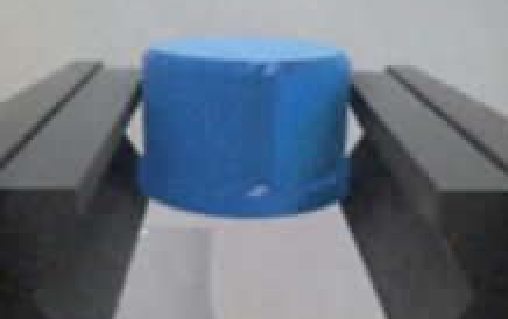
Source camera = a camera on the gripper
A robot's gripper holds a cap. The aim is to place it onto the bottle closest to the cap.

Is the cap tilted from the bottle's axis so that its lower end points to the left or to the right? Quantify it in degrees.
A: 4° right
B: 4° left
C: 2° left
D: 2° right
A
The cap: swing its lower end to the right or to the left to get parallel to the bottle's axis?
left
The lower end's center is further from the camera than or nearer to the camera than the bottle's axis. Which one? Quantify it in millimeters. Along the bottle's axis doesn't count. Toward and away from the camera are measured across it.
Can't tell exactly from this view: somewhere between 14.0 mm nearer and 2.0 mm further. I'd look again from closer, or from another side.
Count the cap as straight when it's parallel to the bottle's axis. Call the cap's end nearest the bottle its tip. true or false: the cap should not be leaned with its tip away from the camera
true
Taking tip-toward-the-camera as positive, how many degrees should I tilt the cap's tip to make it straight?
19 degrees
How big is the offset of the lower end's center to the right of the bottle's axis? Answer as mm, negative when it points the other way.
17.0
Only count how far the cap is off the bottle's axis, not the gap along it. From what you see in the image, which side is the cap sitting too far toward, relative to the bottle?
The right
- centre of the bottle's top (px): (134, 224)
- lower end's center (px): (244, 180)
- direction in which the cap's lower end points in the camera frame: [-0.03, 0.95, 0.31]
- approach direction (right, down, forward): [-0.07, 1.00, -0.01]
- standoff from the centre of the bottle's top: 8.5 mm
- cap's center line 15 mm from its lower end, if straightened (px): (251, 85)
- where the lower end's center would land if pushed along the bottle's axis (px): (240, 234)
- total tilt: 19°
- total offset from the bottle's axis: 18.5 mm
